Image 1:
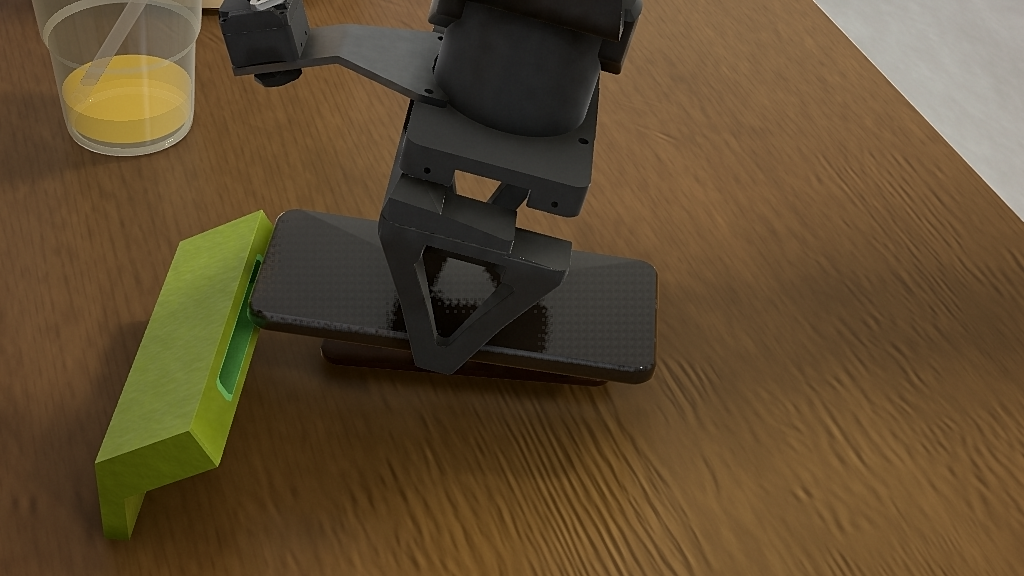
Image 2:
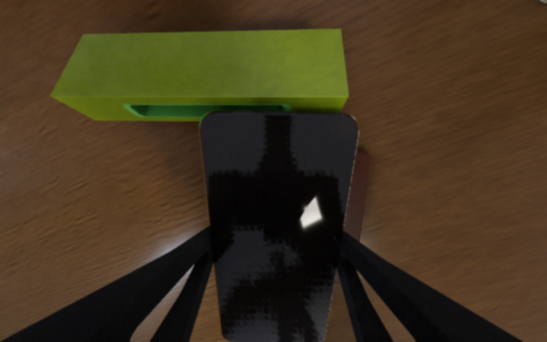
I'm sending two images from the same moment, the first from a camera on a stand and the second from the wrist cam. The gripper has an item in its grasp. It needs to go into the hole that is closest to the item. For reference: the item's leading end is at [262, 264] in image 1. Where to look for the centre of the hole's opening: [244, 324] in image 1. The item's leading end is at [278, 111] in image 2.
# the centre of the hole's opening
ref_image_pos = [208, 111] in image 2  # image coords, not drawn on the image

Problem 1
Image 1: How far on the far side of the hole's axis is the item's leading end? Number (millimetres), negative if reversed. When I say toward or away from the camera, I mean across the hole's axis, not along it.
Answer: 28.8
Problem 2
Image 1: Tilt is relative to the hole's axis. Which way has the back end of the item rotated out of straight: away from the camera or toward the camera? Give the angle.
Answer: Away from the camera, 18°
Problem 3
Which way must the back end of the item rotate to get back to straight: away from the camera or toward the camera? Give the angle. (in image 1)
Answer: Toward the camera, 18°
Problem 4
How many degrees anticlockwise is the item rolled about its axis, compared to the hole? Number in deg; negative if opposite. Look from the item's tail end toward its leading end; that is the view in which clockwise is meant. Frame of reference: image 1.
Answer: -2
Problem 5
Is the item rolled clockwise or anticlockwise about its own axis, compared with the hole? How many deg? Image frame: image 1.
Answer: 2° clockwise
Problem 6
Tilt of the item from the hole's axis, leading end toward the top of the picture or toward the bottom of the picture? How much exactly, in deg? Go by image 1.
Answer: 29° up
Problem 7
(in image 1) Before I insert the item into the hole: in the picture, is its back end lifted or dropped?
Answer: Dropped
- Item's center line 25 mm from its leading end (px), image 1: [325, 273]
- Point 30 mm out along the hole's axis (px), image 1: [312, 299]
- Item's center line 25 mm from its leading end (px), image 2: [277, 164]
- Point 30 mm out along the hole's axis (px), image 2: [197, 169]
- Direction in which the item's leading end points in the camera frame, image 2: [0.02, -0.96, -0.29]
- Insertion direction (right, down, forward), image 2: [0.04, -0.96, 0.29]
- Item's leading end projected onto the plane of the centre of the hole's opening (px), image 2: [278, 108]
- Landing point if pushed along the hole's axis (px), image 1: [258, 265]
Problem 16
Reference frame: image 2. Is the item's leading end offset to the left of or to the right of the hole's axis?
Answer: Right
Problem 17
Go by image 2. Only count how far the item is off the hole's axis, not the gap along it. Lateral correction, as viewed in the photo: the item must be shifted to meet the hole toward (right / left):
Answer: Left
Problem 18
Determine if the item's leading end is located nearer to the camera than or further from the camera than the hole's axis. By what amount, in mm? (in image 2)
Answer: 12.0 mm nearer
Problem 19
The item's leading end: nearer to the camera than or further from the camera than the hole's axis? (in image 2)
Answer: Nearer
